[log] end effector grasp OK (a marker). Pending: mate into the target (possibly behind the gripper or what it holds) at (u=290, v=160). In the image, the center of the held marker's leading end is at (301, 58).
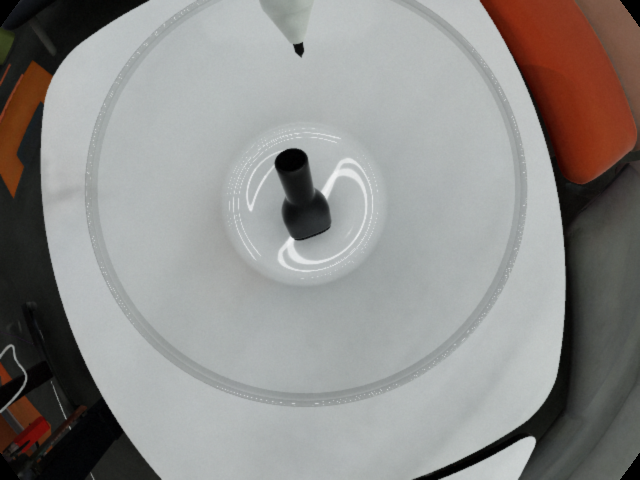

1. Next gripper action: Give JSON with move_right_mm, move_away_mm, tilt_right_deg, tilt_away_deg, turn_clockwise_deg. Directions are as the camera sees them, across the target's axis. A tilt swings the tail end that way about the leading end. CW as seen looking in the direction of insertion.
{"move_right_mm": -8.0, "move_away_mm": 3.6, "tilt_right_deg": 3, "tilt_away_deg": 14, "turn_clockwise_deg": 0}
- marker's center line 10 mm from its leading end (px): (292, 19)
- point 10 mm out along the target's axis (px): (283, 136)
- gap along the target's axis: 34 mm
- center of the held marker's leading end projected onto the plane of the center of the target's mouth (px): (319, 162)
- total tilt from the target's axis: 15°
